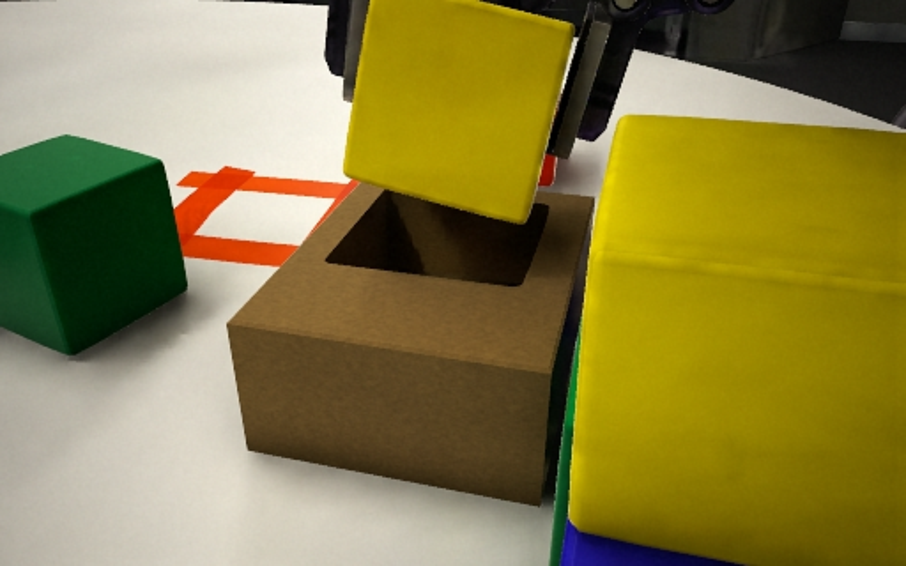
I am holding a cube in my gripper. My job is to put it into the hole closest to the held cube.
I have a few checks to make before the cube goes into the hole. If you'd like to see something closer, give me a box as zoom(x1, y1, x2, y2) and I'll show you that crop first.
zoom(230, 0, 670, 440)
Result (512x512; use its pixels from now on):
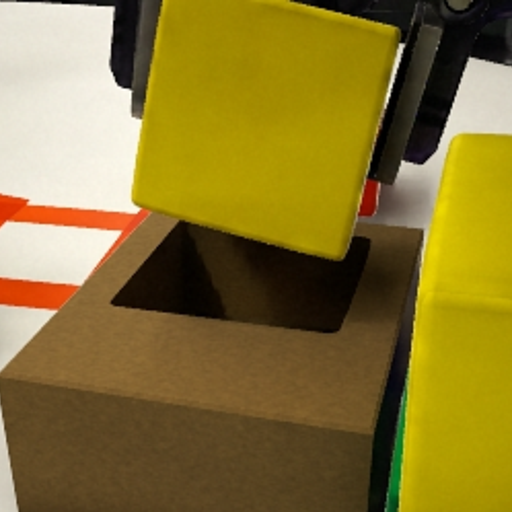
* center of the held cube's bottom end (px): [252, 215]
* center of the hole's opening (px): [250, 269]
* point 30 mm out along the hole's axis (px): [250, 154]
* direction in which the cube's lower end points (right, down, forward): [-0.23, 0.91, 0.34]
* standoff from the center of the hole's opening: 14.4 mm
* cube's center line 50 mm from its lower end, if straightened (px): [252, 1]
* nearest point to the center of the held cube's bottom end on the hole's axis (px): [250, 216]
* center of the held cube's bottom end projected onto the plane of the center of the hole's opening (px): [252, 267]
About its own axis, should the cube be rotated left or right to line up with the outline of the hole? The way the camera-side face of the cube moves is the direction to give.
left
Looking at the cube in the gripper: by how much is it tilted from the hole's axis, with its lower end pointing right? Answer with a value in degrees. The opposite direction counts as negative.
-13
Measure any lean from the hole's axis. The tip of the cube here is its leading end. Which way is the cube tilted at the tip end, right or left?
Left
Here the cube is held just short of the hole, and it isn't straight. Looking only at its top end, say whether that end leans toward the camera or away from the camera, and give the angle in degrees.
Away from the camera, 9°
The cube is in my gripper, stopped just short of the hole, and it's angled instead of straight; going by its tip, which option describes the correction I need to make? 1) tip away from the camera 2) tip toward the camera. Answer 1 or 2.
1
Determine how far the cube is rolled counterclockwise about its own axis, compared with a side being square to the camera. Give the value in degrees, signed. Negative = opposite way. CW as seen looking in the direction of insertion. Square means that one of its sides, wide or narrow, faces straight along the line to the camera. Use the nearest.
-7
